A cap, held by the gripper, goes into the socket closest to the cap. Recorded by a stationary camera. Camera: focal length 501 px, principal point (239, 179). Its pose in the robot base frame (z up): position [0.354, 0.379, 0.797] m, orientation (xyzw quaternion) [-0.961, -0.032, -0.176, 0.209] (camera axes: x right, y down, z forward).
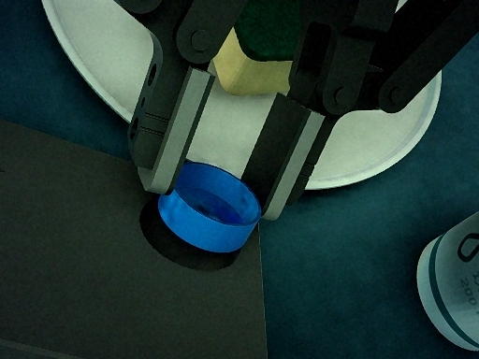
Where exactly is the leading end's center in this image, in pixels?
(203, 218)
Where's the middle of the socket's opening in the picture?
(191, 229)
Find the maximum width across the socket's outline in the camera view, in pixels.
107
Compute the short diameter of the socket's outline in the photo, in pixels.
68
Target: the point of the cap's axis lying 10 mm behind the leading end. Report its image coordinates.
(216, 193)
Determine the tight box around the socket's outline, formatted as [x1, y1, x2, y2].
[139, 194, 240, 270]
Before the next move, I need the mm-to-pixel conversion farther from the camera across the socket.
2.1
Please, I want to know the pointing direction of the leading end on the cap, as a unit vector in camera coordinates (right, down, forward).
[-0.43, 0.77, 0.47]
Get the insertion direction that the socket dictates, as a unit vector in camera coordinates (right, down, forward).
[-0.39, 0.76, 0.52]
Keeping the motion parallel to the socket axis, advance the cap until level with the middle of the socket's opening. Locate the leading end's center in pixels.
(200, 224)
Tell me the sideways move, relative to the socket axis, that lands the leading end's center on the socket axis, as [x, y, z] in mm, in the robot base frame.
[-3.2, -2.7, 1.8]
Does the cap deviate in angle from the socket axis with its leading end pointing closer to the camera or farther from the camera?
closer
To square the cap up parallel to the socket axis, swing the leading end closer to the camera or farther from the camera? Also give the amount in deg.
3° farther
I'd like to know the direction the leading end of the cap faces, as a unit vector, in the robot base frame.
[-0.15, -0.50, -0.85]
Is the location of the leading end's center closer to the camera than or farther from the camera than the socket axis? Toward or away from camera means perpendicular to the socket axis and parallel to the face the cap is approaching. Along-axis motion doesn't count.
farther
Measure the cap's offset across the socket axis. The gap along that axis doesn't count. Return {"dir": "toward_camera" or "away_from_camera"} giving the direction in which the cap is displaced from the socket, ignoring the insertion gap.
{"dir": "away_from_camera"}
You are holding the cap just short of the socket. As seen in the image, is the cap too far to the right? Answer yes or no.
Yes
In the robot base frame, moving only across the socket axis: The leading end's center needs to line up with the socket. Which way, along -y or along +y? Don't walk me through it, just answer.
-y
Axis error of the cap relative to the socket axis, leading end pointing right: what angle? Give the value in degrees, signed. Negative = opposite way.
-2
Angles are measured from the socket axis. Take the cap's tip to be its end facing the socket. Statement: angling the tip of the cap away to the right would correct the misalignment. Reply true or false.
true
